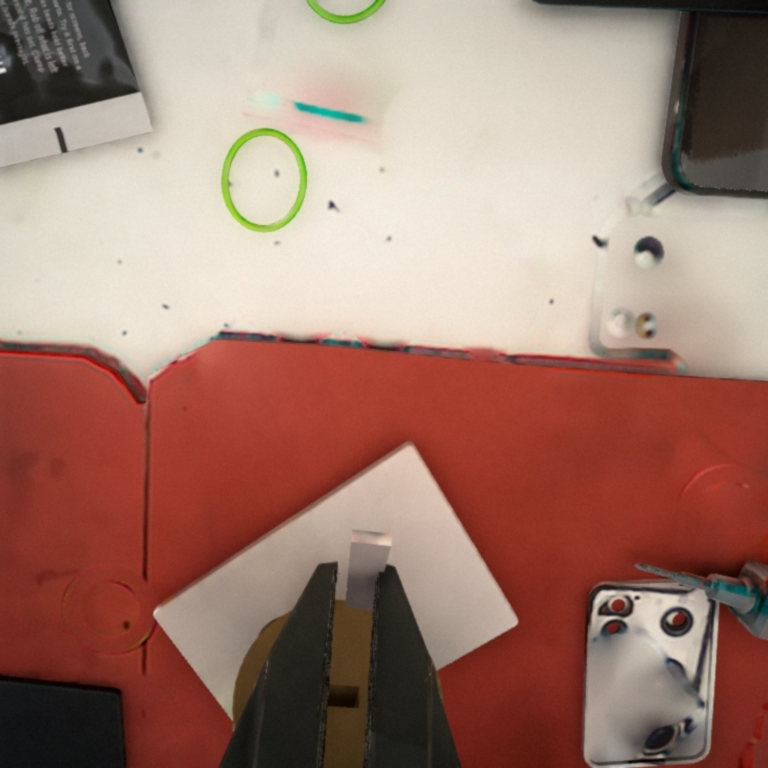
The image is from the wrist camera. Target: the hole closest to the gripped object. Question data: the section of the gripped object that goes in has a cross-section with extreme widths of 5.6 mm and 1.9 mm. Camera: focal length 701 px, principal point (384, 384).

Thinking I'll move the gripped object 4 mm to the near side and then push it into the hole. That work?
No. Swing the gripped object's rear end 9° to the far side, pivoting on its leading end. Then make that move, and push it straight in.
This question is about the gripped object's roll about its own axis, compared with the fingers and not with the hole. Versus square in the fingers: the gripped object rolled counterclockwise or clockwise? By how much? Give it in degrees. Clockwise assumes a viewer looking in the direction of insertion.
1° clockwise
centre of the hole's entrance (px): (340, 695)
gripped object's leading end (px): (360, 605)
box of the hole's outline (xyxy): [320, 683, 360, 708]
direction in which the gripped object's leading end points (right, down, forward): [-0.09, 0.58, 0.81]
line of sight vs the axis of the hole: 21°
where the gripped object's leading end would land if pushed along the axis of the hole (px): (344, 676)
